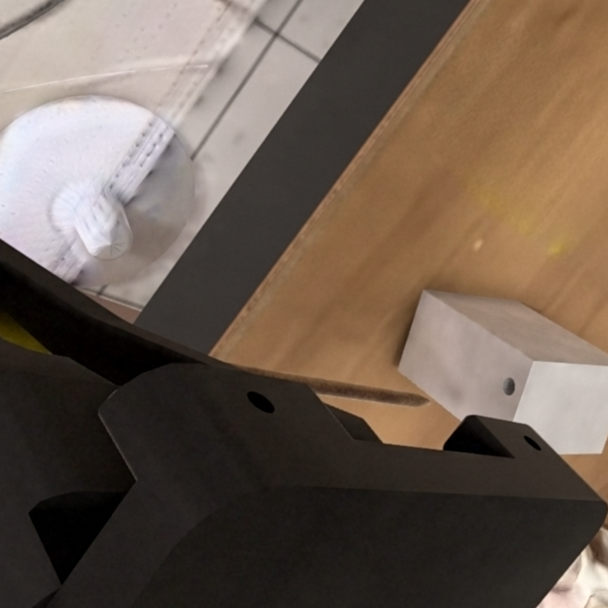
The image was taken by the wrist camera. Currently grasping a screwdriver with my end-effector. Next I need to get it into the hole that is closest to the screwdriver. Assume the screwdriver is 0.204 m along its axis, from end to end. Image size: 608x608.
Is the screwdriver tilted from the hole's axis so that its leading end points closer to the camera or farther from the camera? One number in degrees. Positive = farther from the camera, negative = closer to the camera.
20
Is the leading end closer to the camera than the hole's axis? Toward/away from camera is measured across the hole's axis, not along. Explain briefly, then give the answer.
Leading end at (428, 402), hole at (509, 386)
Gap along the axis ≈ 23.9 mm
Pushed straight in, it lands at (487, 403)
Its miss has a component of 20.7 px farther from the camera
Scale that way ≈ 2.25 px/mm
Offset = 20.7 / 2.25 = 9.2 mm
So: No
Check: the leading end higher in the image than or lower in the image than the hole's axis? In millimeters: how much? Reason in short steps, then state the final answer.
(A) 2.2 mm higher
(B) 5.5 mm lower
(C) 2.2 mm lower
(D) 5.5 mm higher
Leading end at (428, 402), hole at (509, 386)
Gap along the axis ≈ 23.9 mm
Pushed straight in, it lands at (487, 403)
Its miss has a component of 18.2 px down in the image
Scale that way ≈ 3.31 px/mm
Offset = 18.2 / 3.31 = 5.5 mm
So: B
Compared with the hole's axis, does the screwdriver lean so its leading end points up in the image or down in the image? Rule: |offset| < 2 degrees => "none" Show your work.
Leading end at (428, 402)
50 mm back along its center line: (327, 386)
If it were straight, that would be at (281, 397)
The difference has a component of 13.5 px up in the image
At about 3.97 px/mm, that's 13.5 / 3.97 = 3.4 mm
Its rear end leans asin(3.4 / 50) = 4° that way, so its leading end points down in the image
So: Down
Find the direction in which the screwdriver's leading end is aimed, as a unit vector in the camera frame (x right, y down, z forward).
[0.52, 0.24, 0.82]
